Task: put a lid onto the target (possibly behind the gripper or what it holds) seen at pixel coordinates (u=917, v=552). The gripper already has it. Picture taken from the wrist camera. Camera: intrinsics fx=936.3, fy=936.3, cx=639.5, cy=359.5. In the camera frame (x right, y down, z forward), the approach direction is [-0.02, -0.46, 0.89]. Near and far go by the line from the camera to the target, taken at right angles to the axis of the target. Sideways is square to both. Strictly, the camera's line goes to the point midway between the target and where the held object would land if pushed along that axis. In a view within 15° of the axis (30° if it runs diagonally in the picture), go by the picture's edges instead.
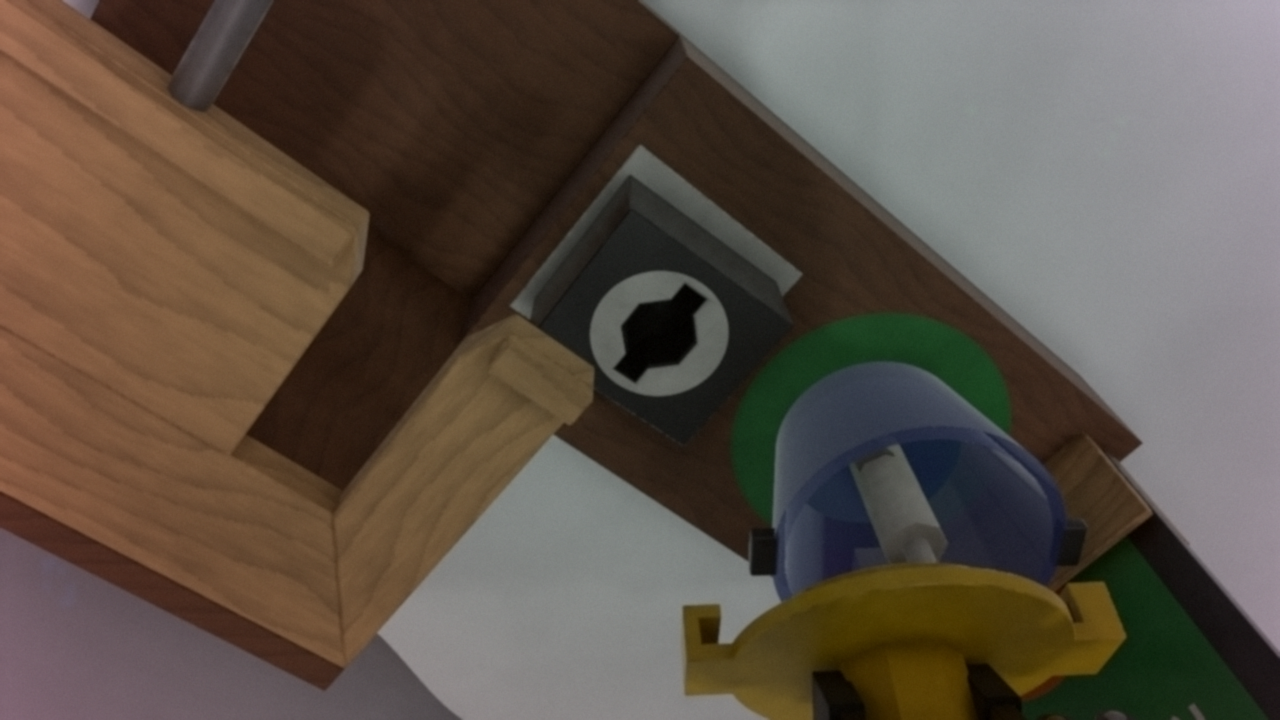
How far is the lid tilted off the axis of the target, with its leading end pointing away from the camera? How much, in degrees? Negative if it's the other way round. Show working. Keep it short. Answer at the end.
If it were straight, the lid would be seen about 45° from end-on
It's seen about 64° from end-on
Its rear end leans 64 - 45 = 19° away from the camera, so its leading end points towards the camera
Final answer: -19

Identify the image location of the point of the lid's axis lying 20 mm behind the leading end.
[906, 706]

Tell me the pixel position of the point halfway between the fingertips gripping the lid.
[898, 706]

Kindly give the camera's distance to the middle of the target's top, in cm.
22.9 cm

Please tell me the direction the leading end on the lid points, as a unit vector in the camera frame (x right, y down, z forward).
[-0.03, -0.74, 0.67]

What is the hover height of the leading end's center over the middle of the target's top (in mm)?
19.5 mm

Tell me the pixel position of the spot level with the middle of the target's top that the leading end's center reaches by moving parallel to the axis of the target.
[863, 553]
